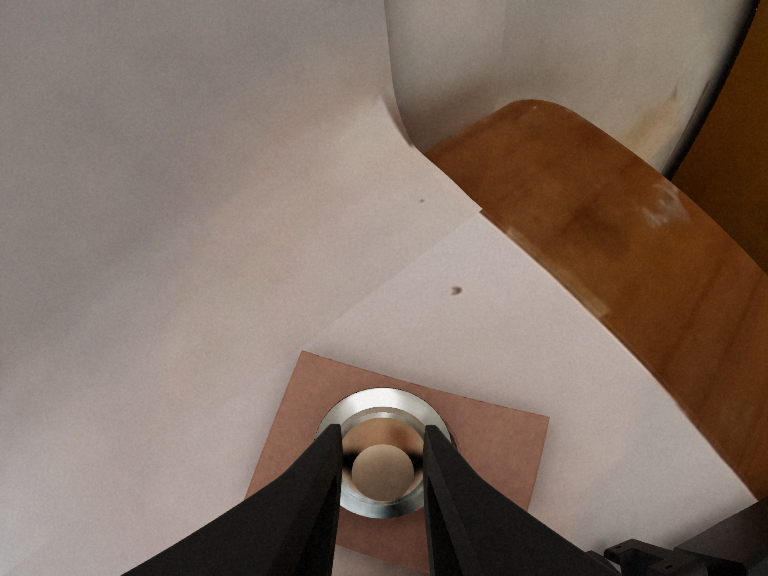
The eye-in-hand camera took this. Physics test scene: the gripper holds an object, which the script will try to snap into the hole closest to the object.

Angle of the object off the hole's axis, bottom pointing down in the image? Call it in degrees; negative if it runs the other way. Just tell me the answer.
-19.0
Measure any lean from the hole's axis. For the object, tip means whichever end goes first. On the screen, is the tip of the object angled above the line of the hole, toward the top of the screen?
Yes
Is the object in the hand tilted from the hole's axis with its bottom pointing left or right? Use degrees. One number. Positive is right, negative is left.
-5.6
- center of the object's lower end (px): (382, 454)
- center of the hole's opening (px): (406, 458)
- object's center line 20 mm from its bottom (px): (382, 473)
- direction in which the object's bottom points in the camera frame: [-0.01, 0.16, 0.99]
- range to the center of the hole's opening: 16.8 cm
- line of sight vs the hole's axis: 3.4°
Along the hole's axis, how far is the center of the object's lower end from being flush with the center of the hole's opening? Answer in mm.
Hard to tell from nearly end-on: about 30 to 48 mm. A look from the side would help.
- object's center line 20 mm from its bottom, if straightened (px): (375, 450)
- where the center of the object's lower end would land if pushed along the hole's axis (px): (391, 459)
